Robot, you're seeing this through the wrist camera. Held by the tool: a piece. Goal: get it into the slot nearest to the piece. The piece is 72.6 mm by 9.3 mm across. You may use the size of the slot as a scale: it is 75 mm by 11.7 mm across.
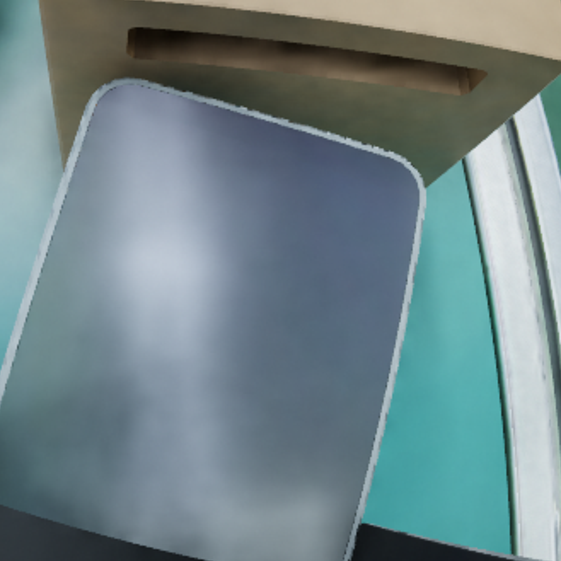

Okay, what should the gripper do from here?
Swing the piece's back end 12° right, pivoting on its leading end. Shift the piece 10.3 mm right and 10.4 mm towards the camera. Then push it straight in.
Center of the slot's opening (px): (314, 61)
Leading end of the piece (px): (266, 122)
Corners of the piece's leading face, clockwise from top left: (118, 71), (415, 157), (399, 171), (118, 90)
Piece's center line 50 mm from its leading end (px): (208, 356)
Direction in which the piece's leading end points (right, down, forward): [0.26, -0.92, 0.28]
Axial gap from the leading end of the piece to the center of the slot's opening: 8.3 mm
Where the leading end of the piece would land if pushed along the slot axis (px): (266, 87)
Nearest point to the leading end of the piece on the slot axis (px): (316, 97)
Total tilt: 12°
